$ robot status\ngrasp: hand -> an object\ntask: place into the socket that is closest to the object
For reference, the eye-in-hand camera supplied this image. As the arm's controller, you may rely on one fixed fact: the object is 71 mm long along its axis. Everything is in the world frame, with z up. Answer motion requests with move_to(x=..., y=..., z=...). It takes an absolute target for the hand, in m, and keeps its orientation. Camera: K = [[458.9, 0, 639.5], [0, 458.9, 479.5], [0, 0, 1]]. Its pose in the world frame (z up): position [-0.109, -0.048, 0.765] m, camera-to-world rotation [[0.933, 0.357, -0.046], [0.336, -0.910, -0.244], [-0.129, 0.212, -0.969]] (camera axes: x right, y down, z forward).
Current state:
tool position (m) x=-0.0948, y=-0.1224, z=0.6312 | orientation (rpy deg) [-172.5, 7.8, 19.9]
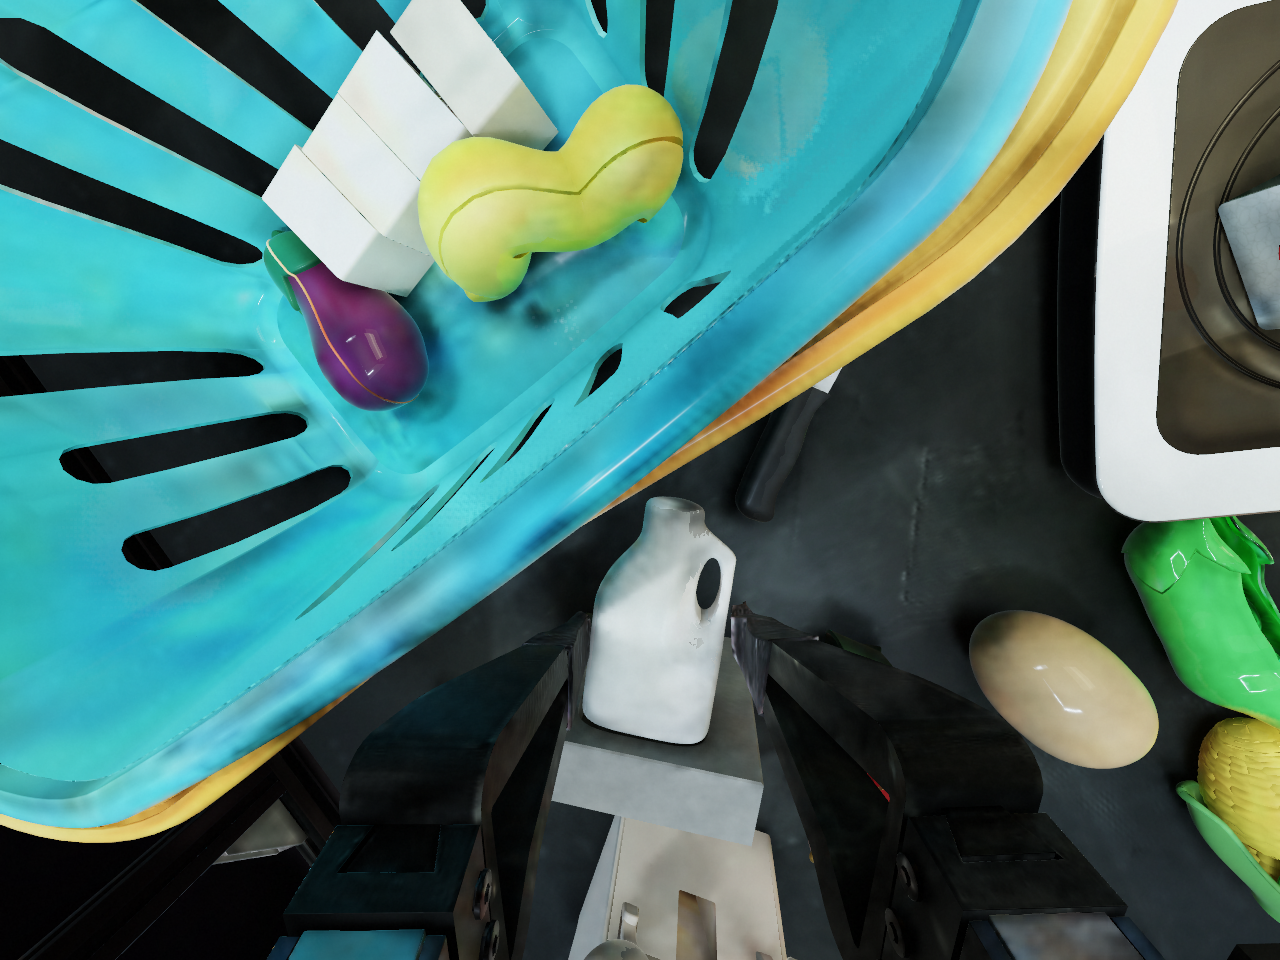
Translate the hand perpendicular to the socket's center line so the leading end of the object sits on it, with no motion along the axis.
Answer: move_to(x=-0.0954, y=-0.1225, z=0.6276)

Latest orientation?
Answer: [-172.5, 7.8, 19.9]
